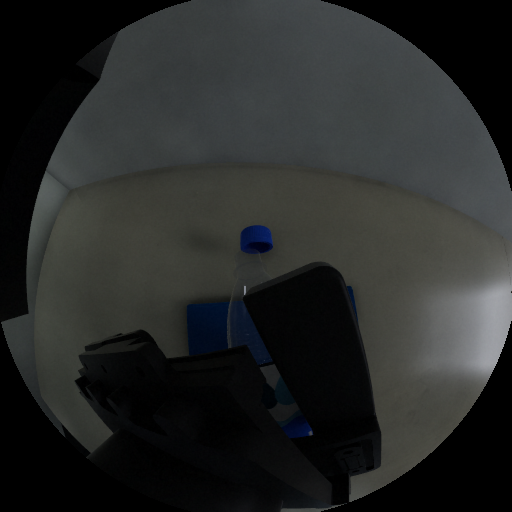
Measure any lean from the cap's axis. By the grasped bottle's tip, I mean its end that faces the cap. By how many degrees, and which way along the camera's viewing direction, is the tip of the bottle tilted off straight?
13° away from the camera
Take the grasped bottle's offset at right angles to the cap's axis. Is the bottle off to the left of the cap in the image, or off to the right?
It's off to the left.
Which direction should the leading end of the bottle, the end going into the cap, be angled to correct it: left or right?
right
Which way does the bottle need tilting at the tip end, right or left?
Right
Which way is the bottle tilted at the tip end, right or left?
Left
